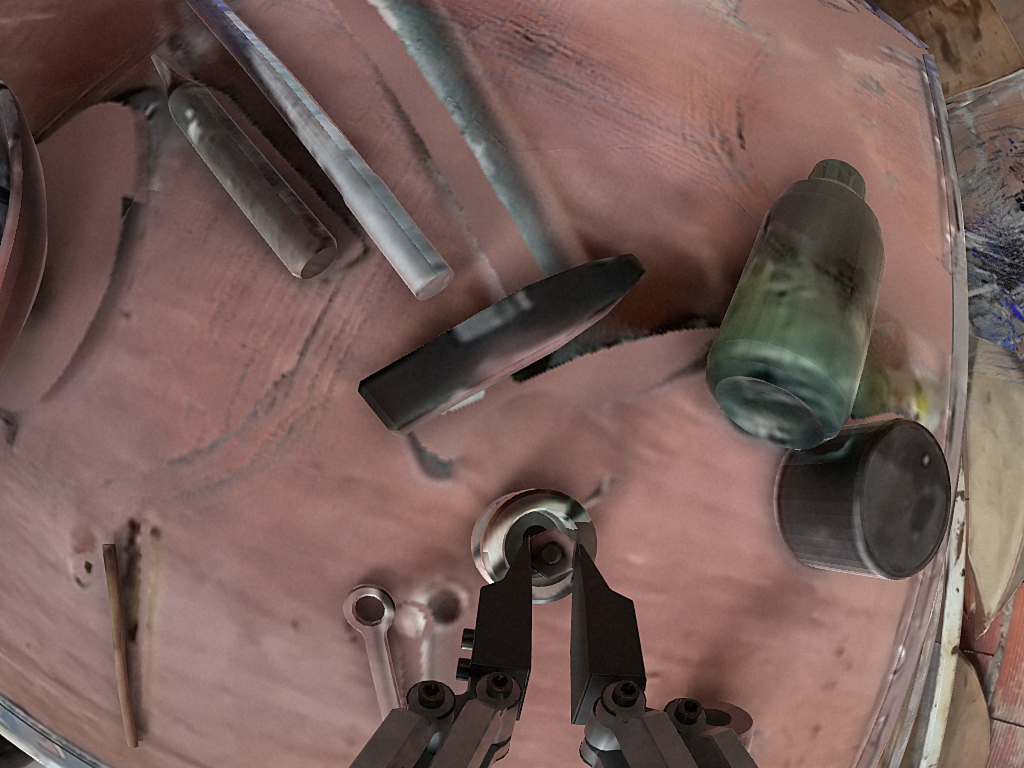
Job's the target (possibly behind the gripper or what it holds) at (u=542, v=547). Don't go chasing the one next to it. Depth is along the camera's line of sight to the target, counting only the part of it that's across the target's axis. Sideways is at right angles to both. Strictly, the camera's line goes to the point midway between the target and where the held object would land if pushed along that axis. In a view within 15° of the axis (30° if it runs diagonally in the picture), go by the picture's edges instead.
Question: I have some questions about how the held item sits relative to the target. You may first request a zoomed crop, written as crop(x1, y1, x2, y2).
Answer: crop(460, 480, 600, 620)
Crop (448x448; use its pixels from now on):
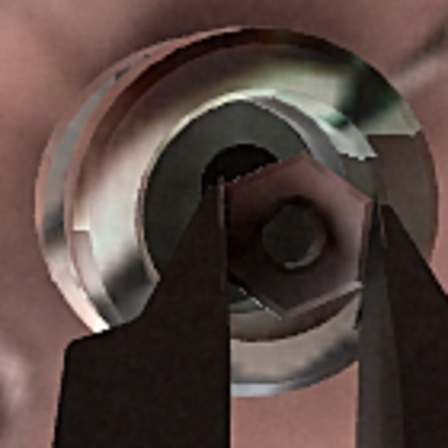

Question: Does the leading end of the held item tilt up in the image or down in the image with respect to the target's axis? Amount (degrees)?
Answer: 2.2° down

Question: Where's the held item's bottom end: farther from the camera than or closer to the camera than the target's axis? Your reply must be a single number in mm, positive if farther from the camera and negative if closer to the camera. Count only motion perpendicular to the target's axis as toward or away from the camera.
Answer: +1.5

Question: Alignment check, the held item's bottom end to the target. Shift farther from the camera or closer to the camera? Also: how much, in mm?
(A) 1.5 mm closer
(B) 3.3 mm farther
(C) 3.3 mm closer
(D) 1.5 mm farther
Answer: A

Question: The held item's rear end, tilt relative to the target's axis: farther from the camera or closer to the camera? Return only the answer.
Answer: closer

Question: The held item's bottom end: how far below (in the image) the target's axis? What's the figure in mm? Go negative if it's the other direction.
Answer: +0.7
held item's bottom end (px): (284, 234)
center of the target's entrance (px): (264, 216)
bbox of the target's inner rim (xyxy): [138, 91, 385, 338]
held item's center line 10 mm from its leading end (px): (294, 235)
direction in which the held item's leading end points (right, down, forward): [-0.03, 0.30, 0.95]
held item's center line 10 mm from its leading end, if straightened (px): (310, 248)
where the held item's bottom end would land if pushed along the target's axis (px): (274, 228)
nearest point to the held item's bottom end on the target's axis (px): (274, 221)
